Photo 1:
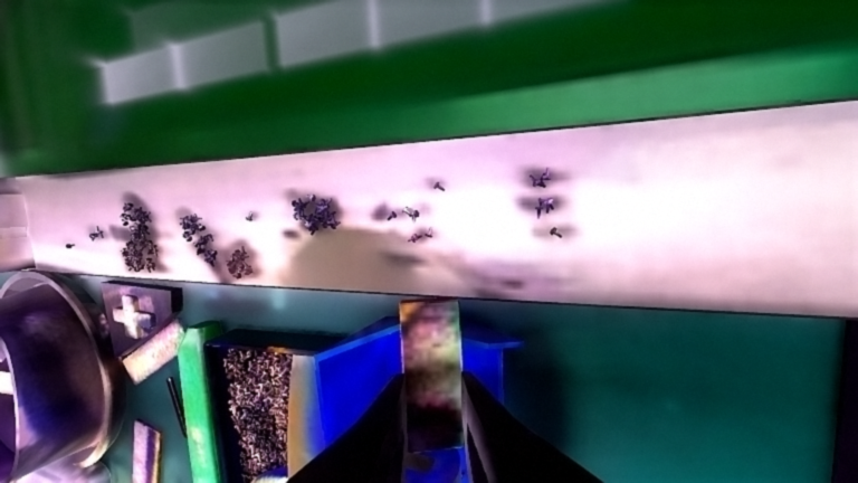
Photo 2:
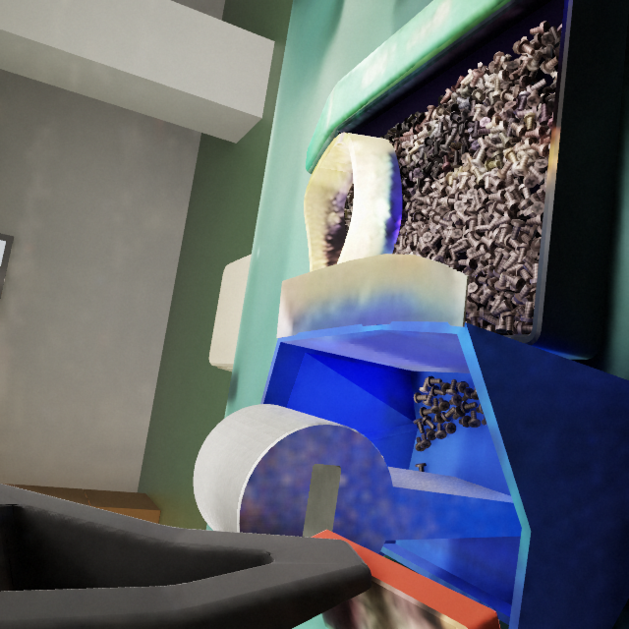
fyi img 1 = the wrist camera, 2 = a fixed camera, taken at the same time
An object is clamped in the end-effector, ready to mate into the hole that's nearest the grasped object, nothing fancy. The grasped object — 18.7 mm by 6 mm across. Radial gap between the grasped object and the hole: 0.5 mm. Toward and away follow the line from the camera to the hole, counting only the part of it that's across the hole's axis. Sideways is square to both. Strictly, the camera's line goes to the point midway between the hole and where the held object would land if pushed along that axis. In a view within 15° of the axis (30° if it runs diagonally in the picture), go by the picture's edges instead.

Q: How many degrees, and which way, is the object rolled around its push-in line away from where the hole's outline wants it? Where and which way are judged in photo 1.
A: 24° counterclockwise.
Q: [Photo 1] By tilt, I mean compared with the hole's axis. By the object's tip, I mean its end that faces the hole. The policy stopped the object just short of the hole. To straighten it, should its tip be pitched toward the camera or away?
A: Its tip should be pitched away from the camera.
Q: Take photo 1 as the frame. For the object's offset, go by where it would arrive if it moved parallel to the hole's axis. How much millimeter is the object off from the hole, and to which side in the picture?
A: 10 mm to the right
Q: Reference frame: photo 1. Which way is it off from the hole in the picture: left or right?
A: Right
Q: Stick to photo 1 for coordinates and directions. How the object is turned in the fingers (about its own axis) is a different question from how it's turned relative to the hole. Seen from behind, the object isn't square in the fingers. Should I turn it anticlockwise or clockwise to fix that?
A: clockwise
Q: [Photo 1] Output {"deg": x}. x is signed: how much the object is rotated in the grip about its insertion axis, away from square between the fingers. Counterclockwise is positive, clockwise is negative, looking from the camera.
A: {"deg": 6}
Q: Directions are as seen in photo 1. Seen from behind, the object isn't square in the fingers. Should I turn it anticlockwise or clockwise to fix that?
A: clockwise
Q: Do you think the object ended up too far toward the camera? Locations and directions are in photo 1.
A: Yes
